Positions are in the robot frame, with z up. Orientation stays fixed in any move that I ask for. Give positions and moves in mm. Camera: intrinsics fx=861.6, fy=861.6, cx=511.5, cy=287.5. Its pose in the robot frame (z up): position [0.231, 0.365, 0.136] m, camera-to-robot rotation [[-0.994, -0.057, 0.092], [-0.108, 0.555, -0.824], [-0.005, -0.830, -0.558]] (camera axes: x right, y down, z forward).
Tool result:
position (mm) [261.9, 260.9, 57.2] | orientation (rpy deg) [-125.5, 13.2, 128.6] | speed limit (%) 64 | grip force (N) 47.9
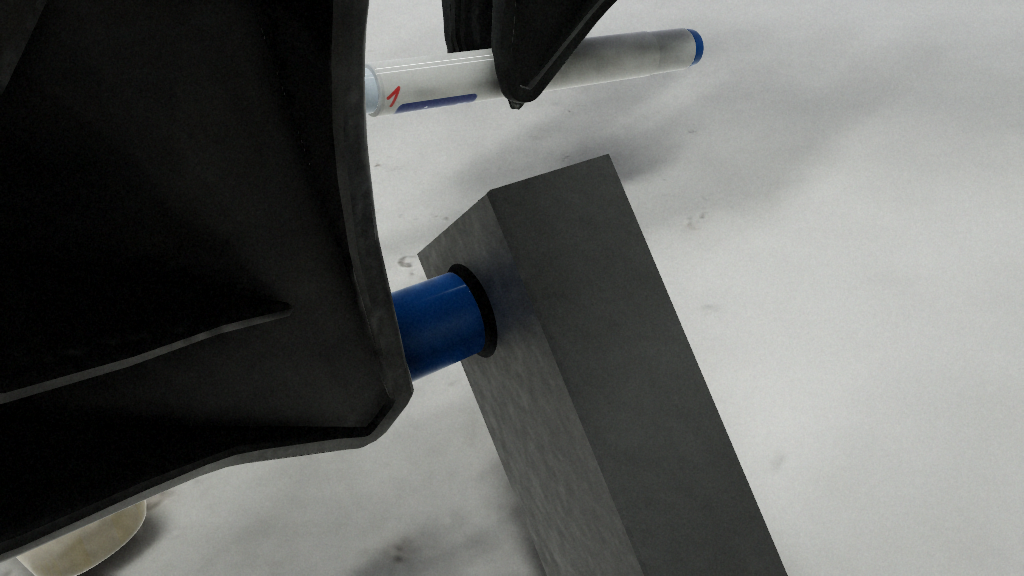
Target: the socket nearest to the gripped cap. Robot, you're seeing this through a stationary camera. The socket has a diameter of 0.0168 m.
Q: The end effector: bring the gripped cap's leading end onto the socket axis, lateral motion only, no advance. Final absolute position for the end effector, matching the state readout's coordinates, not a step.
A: [263.4, 259.1, 55.0]
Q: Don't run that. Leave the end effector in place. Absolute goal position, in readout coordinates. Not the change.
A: [261.9, 260.9, 57.2]
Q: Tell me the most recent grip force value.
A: 47.9 N
